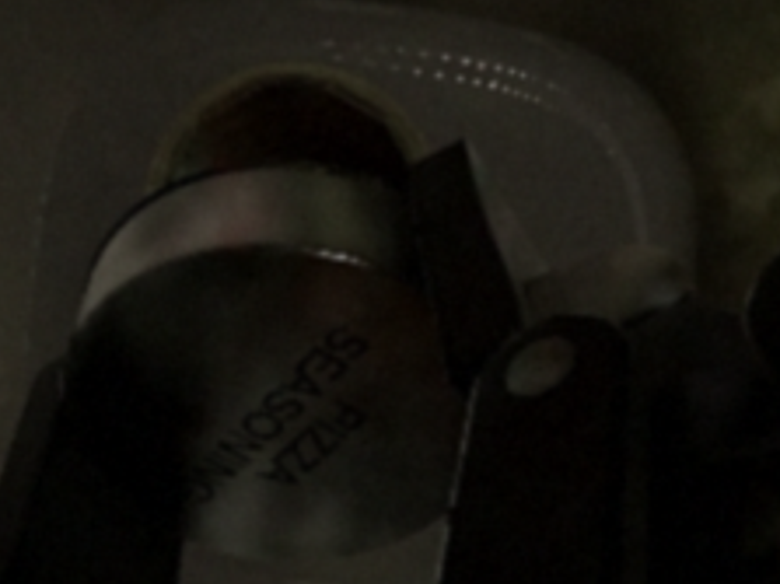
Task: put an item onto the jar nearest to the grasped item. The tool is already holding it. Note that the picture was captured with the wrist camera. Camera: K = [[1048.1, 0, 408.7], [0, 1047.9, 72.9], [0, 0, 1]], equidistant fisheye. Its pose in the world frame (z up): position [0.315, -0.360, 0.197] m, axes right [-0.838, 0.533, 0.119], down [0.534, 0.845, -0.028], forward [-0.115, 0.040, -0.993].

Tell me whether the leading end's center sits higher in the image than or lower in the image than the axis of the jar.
lower
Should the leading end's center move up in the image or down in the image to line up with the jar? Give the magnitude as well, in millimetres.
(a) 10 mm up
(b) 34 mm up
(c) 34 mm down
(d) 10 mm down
a
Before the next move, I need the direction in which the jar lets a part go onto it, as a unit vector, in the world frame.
[0.00, 0.00, -1.00]
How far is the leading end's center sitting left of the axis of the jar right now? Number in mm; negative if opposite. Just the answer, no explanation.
1
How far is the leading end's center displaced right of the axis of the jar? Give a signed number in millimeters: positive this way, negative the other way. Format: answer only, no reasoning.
-1
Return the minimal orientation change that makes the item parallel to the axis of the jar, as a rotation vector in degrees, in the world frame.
[21, -17, 0]
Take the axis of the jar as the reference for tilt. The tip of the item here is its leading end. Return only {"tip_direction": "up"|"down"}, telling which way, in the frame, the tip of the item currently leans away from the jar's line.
{"tip_direction": "up"}
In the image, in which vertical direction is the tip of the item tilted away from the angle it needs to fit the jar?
Up
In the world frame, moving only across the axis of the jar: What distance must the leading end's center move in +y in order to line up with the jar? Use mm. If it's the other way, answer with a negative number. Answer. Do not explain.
-8
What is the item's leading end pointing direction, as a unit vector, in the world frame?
[-0.28, -0.35, -0.89]
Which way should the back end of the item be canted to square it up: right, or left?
It should be canted right.
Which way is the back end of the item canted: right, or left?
It's canted left.
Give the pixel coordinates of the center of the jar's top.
(293, 225)
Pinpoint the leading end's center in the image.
(287, 334)
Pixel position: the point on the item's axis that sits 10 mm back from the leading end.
(283, 397)
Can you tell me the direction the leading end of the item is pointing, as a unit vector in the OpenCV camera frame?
[-0.06, -0.43, 0.90]
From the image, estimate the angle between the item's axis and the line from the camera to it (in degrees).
40 deg
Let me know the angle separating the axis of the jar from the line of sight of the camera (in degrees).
7 deg
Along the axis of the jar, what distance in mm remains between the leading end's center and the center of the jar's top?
Unclear from nearly end-on: about 13 to 27 mm. A side view would help.
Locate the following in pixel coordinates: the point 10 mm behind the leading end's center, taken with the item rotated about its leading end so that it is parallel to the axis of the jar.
(287, 356)
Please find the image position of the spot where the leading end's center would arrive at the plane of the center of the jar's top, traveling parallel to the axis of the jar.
(286, 304)
